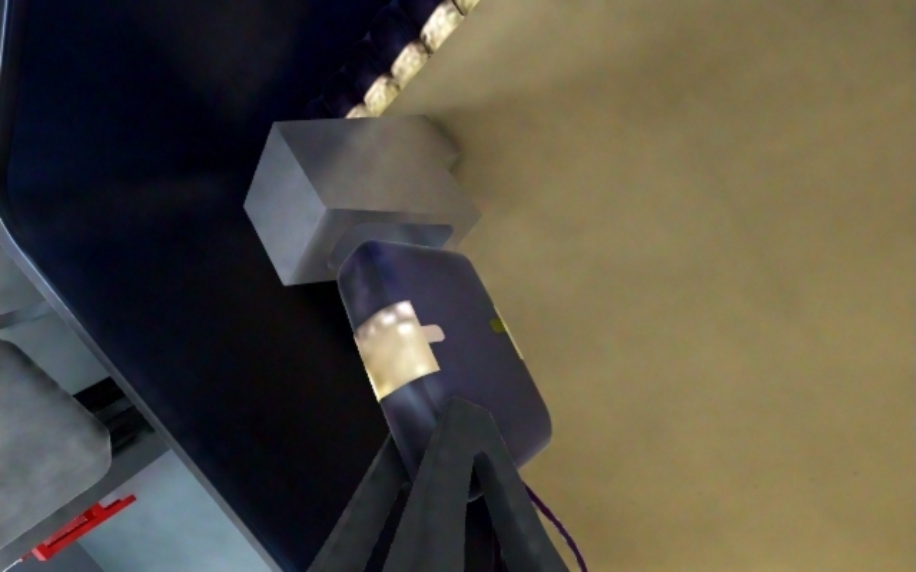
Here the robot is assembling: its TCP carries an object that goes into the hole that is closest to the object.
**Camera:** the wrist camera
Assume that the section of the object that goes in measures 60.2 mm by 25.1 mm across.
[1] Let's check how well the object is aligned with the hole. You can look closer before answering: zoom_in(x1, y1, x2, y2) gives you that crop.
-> zoom_in(210, 110, 540, 440)
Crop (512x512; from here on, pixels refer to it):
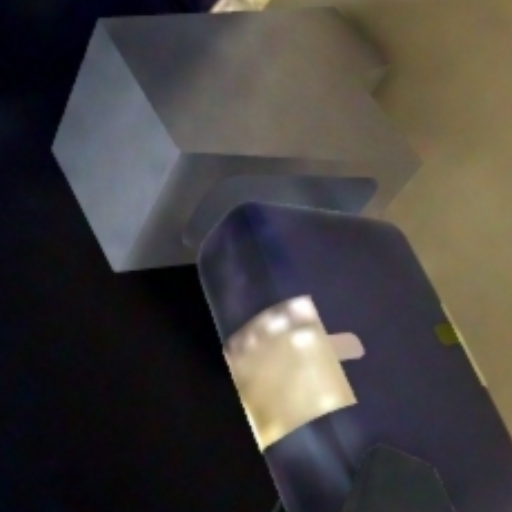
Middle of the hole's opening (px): (290, 210)
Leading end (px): (300, 224)
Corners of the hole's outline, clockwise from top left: (215, 173), (388, 177), (341, 235), (171, 250)
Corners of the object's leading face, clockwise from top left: (239, 191), (382, 214), (345, 247), (200, 236)
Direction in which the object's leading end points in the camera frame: [-0.41, -0.84, 0.35]
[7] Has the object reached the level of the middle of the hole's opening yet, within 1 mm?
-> No
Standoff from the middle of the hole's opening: 9.5 mm
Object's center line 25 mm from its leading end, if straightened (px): (351, 301)
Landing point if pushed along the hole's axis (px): (282, 196)
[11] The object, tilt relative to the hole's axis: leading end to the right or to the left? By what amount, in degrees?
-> 8.2 degrees right
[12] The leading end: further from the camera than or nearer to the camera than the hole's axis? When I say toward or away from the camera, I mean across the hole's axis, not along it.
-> Nearer
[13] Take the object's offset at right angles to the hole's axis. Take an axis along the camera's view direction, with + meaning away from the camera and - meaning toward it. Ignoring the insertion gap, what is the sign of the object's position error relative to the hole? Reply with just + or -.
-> -
